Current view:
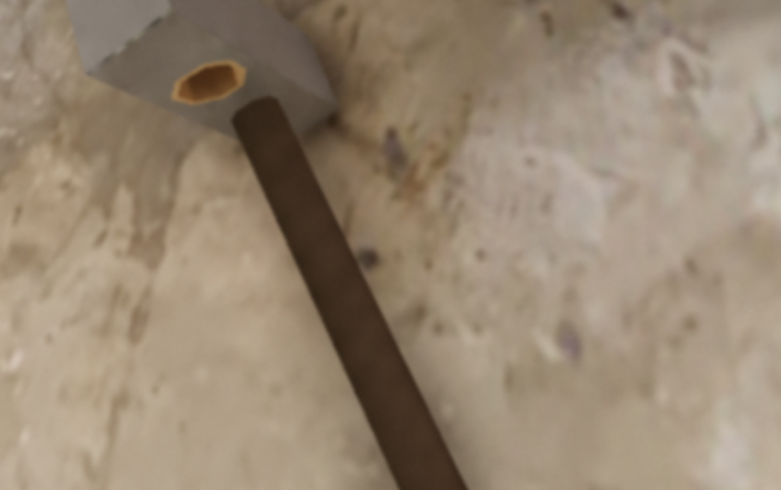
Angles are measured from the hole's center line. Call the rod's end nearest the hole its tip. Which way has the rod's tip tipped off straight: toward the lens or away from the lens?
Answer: Toward the lens, by 8°.
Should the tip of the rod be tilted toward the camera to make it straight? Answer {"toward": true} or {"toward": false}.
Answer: {"toward": false}
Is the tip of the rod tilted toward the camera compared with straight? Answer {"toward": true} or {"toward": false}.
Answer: {"toward": true}
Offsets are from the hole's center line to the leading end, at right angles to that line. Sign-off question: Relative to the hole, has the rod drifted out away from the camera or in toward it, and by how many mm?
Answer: Out away from the camera, 2.3 mm
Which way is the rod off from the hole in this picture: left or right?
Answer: right
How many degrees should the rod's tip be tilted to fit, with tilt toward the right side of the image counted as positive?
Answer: 5°
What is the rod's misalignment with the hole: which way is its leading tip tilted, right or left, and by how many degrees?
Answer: Left, 5 degrees
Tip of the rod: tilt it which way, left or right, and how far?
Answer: 5° to the right
